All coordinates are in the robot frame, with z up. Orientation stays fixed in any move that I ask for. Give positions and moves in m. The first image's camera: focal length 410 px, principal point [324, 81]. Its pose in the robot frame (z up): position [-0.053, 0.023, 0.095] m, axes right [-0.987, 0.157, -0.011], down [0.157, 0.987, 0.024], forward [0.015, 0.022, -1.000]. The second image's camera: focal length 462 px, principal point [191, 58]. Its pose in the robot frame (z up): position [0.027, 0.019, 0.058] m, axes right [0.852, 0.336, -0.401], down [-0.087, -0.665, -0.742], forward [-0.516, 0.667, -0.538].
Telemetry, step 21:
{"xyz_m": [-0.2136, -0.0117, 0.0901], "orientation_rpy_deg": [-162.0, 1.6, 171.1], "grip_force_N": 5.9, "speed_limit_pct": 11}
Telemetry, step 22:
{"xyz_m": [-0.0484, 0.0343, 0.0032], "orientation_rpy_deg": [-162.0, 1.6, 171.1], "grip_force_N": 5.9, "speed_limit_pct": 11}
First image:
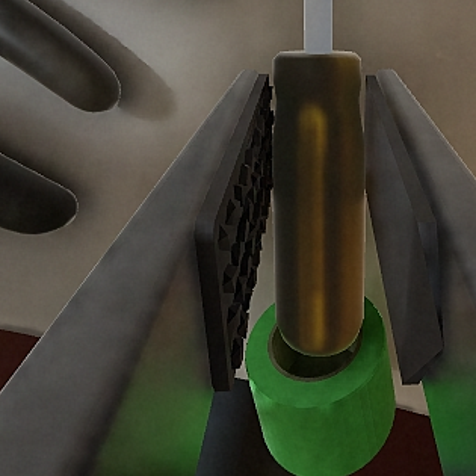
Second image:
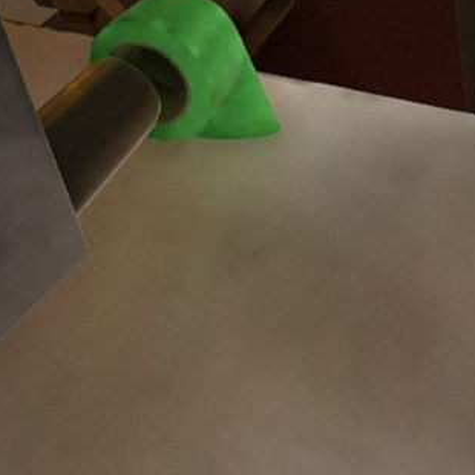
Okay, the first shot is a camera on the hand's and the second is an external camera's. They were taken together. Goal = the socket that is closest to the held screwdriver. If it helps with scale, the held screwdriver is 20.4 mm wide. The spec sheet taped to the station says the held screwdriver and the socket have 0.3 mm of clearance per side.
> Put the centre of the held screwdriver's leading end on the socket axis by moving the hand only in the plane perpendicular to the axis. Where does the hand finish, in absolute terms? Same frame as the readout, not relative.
[-0.0467, 0.0338, 0.0013]
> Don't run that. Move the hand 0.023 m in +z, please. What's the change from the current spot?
[0.0000, 0.0000, 0.0230]
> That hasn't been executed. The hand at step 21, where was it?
[-0.2136, -0.0117, 0.0901]
